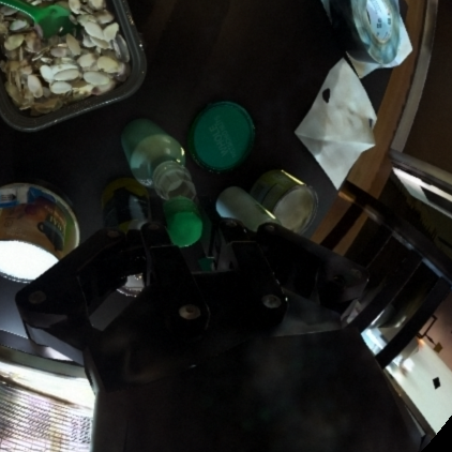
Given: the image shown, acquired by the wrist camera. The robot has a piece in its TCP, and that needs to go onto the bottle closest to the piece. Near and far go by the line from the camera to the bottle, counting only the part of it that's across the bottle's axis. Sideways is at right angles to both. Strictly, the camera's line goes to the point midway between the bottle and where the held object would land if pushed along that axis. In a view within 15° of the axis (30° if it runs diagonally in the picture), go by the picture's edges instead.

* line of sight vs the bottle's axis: 29.7 degrees
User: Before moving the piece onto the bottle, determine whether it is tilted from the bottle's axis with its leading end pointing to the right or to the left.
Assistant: right
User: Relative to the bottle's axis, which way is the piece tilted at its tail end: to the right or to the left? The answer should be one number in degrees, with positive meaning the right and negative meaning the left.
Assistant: -5.5
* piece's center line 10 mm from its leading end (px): (180, 221)
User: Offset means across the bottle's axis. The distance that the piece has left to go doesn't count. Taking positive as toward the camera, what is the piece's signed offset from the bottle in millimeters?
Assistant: -8.5 mm
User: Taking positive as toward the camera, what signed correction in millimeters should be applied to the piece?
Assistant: +8.5 mm
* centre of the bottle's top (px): (181, 194)
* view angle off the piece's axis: 27.8 degrees
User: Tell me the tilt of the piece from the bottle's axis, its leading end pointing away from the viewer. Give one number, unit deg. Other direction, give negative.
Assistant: 5.9
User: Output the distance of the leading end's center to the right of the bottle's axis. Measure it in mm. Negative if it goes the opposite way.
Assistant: -8.3
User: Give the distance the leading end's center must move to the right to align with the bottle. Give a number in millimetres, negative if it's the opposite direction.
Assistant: 8.3
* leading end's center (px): (178, 214)
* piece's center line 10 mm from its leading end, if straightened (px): (182, 222)
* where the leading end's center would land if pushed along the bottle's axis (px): (176, 210)
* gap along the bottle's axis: 4.7 mm
